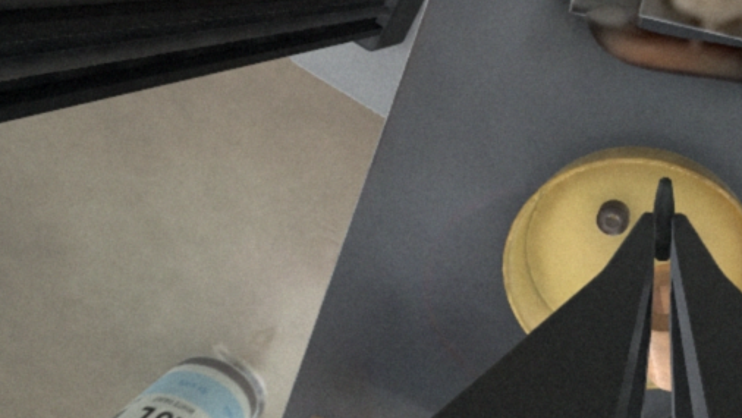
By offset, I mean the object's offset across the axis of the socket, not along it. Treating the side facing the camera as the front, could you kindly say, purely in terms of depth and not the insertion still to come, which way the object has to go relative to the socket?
Toward the front
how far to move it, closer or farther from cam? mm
closer, 2.9 mm
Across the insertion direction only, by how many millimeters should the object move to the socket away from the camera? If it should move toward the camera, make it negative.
-2.9 mm
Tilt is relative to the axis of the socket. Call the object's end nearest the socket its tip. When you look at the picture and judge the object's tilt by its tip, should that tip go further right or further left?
The tip should go further right.
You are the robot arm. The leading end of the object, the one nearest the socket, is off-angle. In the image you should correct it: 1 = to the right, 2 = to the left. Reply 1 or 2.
1
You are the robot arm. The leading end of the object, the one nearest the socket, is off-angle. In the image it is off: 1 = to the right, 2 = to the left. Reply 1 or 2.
2
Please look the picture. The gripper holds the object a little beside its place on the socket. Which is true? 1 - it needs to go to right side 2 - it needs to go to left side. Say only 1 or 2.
2
